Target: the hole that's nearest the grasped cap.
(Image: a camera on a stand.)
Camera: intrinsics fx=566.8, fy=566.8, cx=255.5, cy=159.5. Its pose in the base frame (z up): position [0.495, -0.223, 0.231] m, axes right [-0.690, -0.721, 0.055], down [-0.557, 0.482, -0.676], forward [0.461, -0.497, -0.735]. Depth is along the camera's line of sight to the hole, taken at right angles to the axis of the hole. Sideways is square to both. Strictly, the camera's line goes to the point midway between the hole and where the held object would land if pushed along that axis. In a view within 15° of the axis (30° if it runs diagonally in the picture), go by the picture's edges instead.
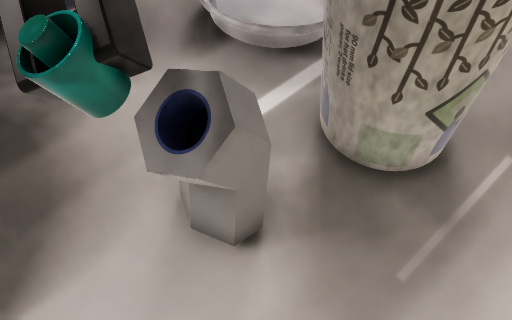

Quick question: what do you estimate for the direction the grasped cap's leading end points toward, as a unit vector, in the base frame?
[-0.14, -0.48, -0.86]
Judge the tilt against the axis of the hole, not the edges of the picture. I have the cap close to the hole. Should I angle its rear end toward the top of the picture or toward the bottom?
Bottom
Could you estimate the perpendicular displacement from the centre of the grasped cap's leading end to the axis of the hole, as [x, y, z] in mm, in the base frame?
[-1.2, -1.1, 1.0]
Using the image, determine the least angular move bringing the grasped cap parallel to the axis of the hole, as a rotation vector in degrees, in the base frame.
[-13, -6, 5]
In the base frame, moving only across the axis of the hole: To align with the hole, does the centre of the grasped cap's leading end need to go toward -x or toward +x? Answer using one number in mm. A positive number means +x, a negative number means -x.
-1.2
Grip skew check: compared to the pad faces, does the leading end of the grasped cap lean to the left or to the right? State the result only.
right
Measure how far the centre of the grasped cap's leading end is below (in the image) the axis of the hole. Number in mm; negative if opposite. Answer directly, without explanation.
1.1
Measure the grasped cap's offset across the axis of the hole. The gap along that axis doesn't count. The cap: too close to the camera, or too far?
Too far
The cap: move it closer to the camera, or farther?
Closer
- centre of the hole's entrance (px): [182, 121]
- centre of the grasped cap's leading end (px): [107, 93]
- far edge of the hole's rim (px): [160, 112]
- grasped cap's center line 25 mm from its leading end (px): [41, 36]
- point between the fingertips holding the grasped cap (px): [89, 77]
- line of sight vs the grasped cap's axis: 51°
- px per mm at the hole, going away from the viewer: 2.6
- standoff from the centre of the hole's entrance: 32.8 mm
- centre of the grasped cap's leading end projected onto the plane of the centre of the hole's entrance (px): [177, 123]
